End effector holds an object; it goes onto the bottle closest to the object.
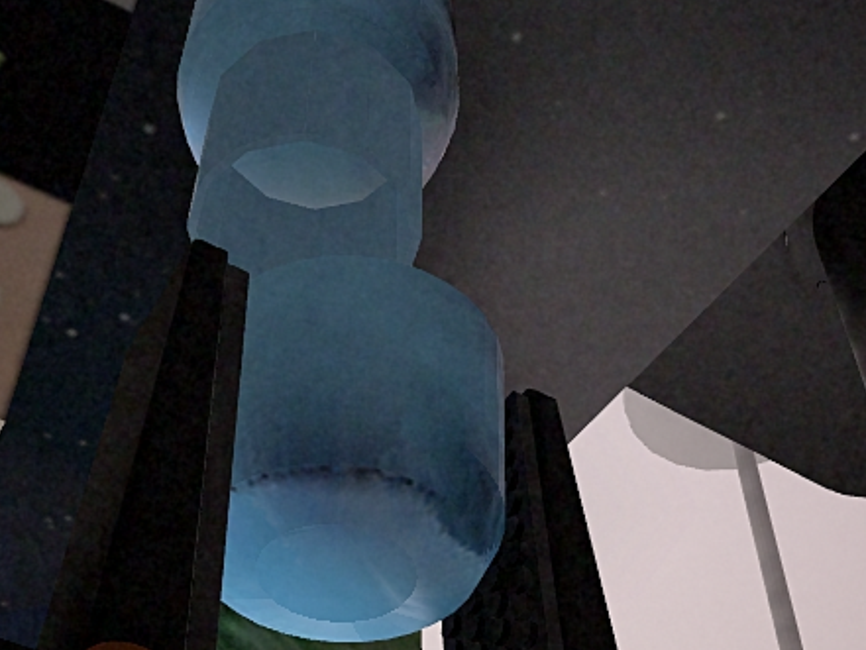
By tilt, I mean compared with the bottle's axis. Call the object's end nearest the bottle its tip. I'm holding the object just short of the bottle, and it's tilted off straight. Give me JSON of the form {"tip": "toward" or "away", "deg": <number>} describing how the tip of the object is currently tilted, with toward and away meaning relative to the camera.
{"tip": "toward", "deg": 5}
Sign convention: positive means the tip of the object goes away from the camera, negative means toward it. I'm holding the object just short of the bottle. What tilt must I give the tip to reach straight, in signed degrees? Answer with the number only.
5
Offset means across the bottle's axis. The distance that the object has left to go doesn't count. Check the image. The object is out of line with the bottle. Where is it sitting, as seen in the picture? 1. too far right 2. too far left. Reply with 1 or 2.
1
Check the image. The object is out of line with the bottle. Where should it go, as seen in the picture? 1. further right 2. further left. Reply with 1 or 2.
2
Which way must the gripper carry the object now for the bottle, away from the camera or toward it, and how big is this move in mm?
Toward the camera, 1.9 mm.
